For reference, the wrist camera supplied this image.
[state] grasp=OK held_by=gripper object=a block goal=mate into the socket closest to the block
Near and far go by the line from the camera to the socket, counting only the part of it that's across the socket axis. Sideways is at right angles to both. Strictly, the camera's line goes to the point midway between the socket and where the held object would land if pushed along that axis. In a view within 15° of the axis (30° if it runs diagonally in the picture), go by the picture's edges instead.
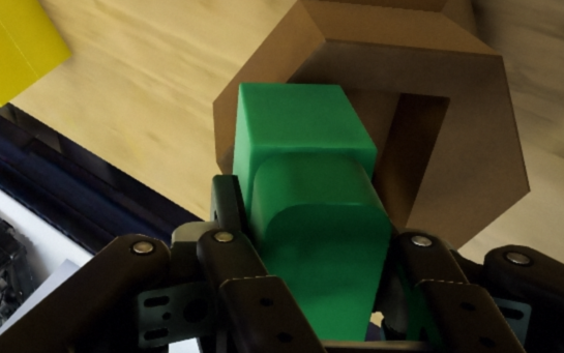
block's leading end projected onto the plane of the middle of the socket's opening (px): [278, 164]
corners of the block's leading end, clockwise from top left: [239, 82], [341, 84], [314, 243], [227, 241]
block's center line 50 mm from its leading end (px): [308, 279]
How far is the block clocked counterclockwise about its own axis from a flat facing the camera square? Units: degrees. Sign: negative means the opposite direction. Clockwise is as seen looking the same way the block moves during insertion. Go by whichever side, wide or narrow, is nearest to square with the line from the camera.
-18
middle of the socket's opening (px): [374, 177]
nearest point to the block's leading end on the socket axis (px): [377, 182]
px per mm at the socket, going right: 3.0
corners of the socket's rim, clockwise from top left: [349, 87], [451, 97], [396, 254], [308, 246]
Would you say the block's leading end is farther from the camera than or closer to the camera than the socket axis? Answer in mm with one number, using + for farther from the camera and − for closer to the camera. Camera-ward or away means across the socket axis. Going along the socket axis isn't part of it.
-17.9
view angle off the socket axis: 38°
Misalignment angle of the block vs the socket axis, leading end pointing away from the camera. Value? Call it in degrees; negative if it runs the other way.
-1
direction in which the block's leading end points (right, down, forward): [0.02, -0.45, 0.89]
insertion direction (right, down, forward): [0.03, -0.44, 0.90]
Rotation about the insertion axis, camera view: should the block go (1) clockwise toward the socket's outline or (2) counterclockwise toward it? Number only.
1
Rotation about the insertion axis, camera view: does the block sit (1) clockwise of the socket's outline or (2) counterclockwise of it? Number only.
2
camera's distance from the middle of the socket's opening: 19.5 cm
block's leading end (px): [279, 169]
